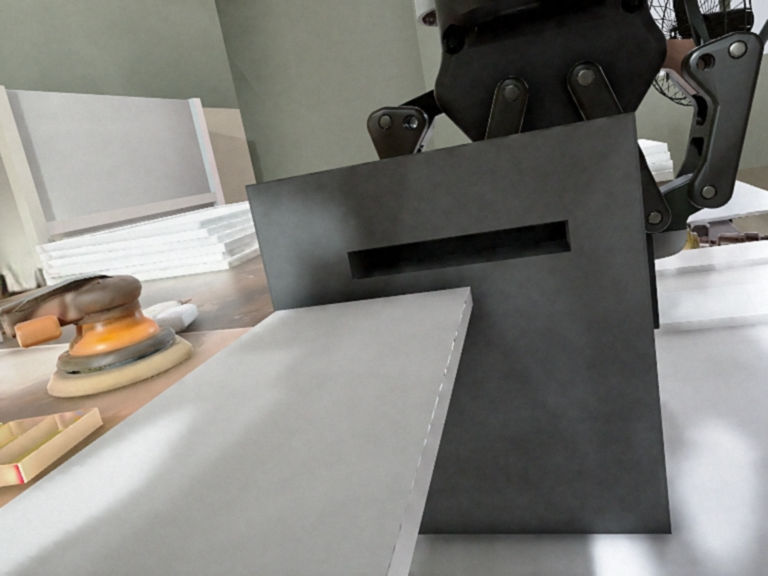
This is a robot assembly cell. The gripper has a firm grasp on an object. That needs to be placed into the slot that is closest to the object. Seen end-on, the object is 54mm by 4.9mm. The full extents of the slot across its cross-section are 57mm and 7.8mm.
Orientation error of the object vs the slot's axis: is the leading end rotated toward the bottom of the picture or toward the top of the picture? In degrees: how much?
1 degree down
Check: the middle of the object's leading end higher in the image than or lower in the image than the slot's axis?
lower
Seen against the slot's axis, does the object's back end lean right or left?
right
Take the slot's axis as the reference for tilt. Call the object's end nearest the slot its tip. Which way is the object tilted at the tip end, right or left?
Left
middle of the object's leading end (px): [370, 308]
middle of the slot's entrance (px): [454, 251]
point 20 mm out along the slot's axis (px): [443, 268]
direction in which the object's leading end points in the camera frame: [0.21, -0.24, 0.95]
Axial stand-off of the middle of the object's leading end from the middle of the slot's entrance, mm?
Unclear from nearly end-on: roughly 0 to 11 mm. A look from the side would settle it.
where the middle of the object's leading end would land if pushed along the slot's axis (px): [373, 304]
